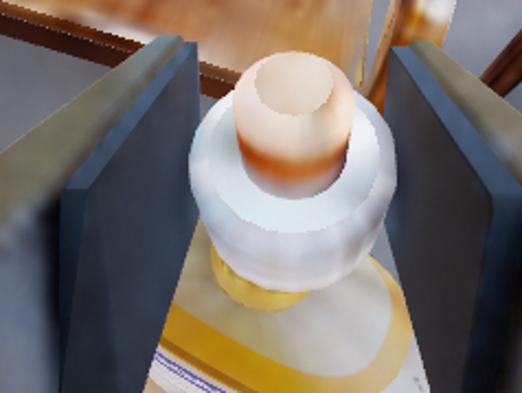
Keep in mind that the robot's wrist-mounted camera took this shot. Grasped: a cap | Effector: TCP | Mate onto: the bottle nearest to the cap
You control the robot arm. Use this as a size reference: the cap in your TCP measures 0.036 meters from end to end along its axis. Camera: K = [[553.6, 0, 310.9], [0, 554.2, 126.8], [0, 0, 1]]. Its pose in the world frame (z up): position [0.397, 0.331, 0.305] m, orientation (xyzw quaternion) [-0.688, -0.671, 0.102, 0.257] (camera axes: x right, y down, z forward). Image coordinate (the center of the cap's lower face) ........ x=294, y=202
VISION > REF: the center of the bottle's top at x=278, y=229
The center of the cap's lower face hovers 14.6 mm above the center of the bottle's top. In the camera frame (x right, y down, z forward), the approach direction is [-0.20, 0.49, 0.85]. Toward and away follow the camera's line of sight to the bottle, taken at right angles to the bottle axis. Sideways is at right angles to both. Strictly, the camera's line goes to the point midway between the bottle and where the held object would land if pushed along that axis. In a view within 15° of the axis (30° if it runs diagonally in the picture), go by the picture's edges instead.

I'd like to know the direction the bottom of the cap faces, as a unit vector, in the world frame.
[0.03, 0.18, -0.98]
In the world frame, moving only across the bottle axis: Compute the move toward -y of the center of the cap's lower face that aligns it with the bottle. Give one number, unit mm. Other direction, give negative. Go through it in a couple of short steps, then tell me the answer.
Move to the right ≈ -0.5 mm, along [0.45, 0.89, 0.00]
Move away from the viewer ≈ 0.1 mm, along [-0.89, 0.45, 0.00]
y: -0.5 × 0.89 + 0.1 × 0.45 = -0.4 mm
Answer: 0.4
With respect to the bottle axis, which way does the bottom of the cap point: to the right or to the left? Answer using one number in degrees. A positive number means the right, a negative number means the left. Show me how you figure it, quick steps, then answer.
Bottom at x=294, y=202
30 mm back along its center line: x=293, y=110
If it were straight, that would be at x=335, y=115
The difference has a component of 39.8 px to the left
At about 7.78 px/mm, that's 39.8 / 7.78 = 5.1 mm
Its rear end leans asin(5.1 / 30) = 10° that way, so its bottom points to the right
Answer: 10
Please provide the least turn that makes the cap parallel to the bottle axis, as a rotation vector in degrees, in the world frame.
[-10, 2, 0]
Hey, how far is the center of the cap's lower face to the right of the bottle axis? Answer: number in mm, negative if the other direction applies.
0.5
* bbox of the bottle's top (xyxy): [214, 171, 340, 293]
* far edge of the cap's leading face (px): x=326, y=132
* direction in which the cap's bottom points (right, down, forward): [-0.03, 0.51, 0.86]
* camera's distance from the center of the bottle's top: 11.1 cm
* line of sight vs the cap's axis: 23°
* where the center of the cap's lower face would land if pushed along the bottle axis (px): x=280, y=230
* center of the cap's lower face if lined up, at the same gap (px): x=291, y=201
